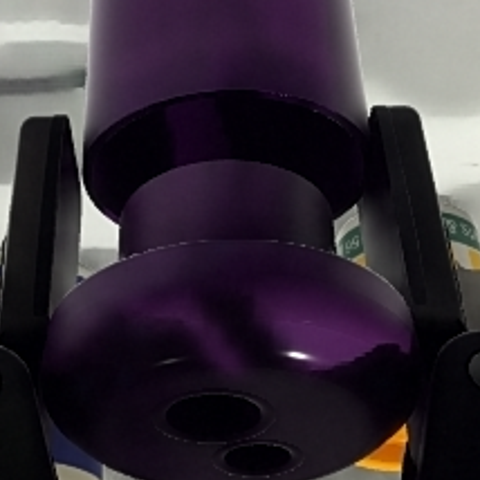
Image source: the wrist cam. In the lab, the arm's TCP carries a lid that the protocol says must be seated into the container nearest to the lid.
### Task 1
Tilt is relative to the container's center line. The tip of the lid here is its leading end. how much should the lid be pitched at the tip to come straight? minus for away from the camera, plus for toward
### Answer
+6°
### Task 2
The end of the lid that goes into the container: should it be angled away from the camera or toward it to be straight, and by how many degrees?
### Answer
Toward the camera, 6°
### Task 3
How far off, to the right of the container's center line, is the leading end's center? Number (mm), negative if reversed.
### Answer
-0.6
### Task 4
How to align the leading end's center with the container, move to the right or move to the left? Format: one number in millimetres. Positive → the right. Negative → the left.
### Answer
0.6
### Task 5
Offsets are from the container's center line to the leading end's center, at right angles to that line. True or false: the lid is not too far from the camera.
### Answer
True
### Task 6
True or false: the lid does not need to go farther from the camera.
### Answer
False
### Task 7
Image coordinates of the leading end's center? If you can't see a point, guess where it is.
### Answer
(226, 227)
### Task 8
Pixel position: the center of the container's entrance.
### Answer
(228, 179)
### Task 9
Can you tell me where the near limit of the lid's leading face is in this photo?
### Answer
(223, 160)
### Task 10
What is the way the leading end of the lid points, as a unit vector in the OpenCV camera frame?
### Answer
[-0.01, -0.77, 0.64]
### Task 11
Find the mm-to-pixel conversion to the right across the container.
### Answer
6.8
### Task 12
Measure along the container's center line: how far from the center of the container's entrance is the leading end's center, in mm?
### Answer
11.0 mm
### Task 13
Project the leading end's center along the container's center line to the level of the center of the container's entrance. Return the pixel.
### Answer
(223, 160)
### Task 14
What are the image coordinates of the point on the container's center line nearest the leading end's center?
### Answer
(231, 245)
